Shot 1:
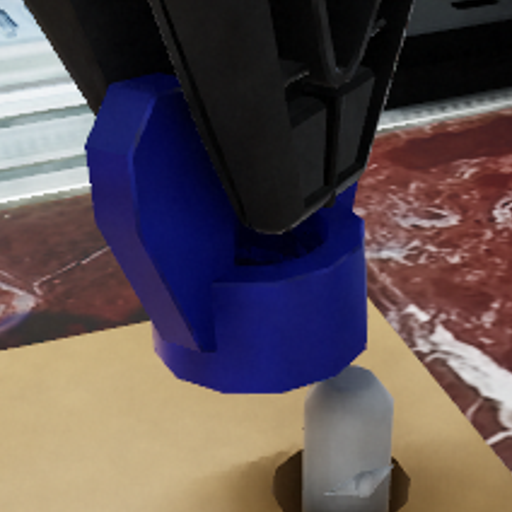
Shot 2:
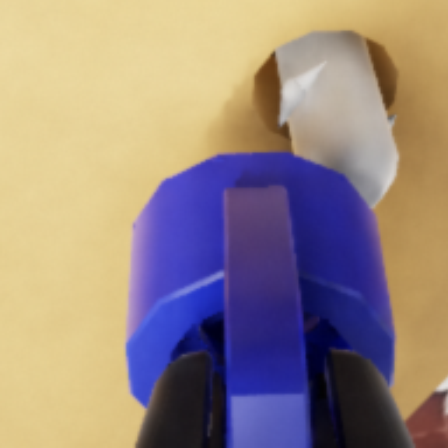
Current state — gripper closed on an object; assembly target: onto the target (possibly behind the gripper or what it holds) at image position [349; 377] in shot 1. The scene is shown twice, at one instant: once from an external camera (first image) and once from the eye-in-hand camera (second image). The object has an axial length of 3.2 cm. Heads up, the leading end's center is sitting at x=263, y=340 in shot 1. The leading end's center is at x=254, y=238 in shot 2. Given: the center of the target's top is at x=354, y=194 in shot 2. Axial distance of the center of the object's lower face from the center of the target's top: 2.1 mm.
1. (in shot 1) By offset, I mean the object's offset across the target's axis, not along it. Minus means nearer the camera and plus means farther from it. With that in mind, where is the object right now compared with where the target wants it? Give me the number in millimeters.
+3.5 mm
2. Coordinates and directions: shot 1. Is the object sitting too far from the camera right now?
Yes
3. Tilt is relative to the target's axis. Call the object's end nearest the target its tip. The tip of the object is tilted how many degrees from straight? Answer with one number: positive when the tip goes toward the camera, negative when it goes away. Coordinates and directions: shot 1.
+3°
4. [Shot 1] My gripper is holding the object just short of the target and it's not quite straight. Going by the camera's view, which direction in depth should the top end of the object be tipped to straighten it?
Toward the camera
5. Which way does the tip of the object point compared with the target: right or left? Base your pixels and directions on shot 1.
Right
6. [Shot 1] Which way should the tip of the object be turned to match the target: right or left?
Left
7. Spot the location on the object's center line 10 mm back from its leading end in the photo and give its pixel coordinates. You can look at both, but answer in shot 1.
x=256, y=252
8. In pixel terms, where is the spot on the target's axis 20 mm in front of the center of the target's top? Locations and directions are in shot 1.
x=355, y=202
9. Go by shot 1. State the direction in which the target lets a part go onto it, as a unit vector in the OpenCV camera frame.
[-0.07, 0.83, 0.55]
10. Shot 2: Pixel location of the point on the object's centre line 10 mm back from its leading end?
x=259, y=341
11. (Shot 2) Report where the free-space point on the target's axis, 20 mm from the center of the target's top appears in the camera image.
x=405, y=408
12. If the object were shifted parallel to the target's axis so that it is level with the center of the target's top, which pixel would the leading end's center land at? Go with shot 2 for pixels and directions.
x=252, y=218
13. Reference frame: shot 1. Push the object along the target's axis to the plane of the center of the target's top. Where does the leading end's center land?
x=263, y=357
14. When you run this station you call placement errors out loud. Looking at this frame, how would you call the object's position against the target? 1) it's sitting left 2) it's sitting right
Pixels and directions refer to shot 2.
1
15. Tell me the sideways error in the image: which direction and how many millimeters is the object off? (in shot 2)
Left, 9.4 mm
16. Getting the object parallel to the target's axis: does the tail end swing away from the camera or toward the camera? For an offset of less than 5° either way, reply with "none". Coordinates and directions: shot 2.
none
